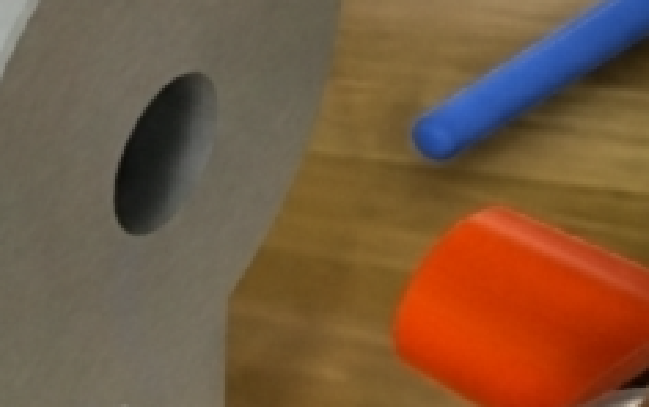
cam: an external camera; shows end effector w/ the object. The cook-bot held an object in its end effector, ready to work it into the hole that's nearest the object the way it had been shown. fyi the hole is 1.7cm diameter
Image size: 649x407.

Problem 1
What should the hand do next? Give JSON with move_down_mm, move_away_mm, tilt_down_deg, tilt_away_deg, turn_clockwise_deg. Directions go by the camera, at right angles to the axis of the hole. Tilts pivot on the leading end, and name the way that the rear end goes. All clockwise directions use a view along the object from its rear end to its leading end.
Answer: {"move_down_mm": -1.5, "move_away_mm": 5.1, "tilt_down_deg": -4, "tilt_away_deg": 12, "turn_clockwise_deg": 0}
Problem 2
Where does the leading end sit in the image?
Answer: (456, 288)
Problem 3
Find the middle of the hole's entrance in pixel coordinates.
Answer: (167, 156)
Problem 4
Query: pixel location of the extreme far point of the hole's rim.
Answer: (203, 170)
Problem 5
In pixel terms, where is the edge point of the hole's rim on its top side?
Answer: (204, 74)
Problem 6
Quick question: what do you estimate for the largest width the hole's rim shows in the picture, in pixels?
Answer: 176
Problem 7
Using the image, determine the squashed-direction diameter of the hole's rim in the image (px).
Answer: 81
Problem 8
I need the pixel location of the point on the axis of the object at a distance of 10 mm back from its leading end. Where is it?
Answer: (575, 348)
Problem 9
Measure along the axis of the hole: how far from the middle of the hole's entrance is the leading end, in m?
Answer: 0.0309 m
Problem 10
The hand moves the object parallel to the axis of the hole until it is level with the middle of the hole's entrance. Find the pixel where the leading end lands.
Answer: (137, 161)
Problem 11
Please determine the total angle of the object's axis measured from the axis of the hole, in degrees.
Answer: 12.6
